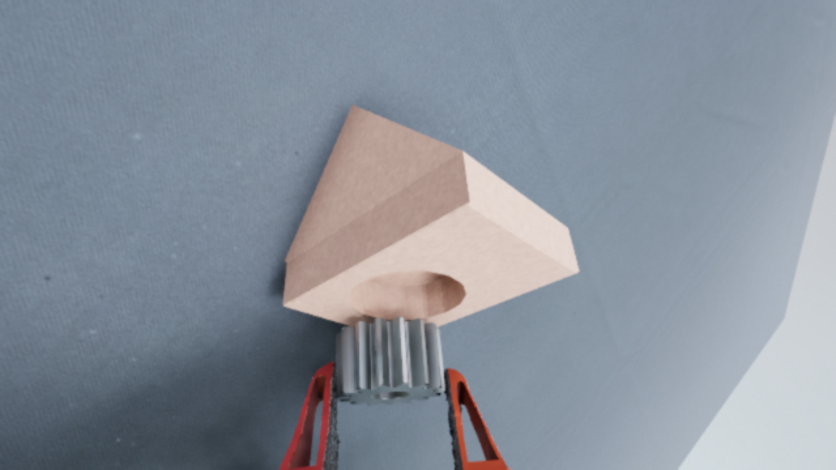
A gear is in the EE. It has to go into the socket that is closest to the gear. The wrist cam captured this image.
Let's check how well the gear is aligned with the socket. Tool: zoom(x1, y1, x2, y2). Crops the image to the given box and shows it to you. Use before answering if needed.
zoom(290, 190, 510, 410)
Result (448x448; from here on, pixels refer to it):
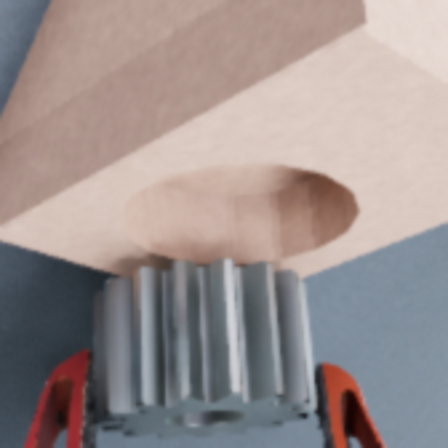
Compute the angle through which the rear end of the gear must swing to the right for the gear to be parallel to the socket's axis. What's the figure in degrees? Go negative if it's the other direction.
-1
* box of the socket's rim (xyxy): [119, 164, 359, 264]
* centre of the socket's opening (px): (239, 219)
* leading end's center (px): (200, 291)
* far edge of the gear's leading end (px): (203, 319)
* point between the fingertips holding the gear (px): (205, 359)
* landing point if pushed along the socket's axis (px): (200, 279)
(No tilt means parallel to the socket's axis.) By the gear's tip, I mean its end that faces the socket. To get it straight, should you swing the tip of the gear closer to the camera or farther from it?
farther
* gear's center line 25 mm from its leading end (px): (206, 418)
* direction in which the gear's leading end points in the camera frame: [-0.08, -0.88, 0.47]
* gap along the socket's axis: 2.6 mm
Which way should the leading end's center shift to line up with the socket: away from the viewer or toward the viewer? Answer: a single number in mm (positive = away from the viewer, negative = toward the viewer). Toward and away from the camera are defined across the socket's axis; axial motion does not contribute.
-28.8
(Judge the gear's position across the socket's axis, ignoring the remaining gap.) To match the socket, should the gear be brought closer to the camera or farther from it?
Closer
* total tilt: 4°
